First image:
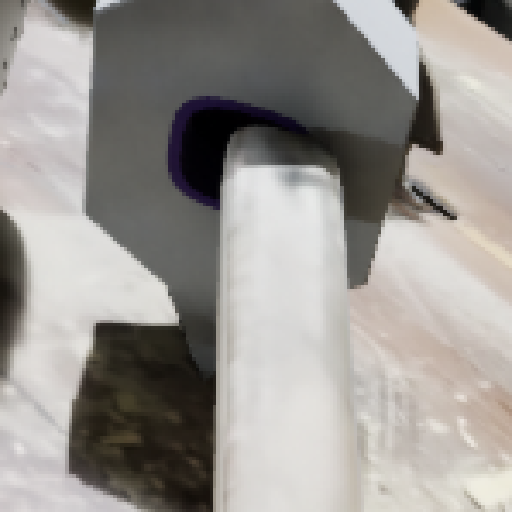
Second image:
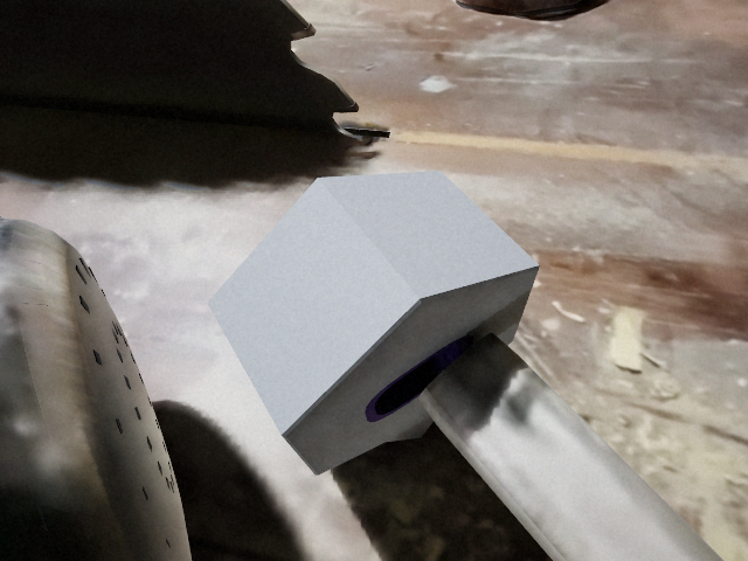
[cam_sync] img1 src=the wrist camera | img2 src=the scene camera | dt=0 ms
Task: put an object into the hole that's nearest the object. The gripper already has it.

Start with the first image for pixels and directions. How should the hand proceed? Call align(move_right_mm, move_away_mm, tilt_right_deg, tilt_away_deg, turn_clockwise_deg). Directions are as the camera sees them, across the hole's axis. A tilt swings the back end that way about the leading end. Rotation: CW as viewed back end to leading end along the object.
align(-8.5, 1.8, -6, -7, 0)
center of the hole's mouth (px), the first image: [242, 161]
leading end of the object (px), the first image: [280, 166]
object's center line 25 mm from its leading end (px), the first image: [282, 236]
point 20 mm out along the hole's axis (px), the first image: [234, 203]
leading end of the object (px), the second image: [453, 365]
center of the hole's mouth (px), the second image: [421, 379]
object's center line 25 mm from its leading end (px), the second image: [527, 443]
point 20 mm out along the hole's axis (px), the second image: [471, 444]
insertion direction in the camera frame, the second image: [-0.55, -0.69, 0.48]
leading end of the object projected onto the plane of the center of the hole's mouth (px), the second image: [448, 358]
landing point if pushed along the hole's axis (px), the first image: [280, 161]
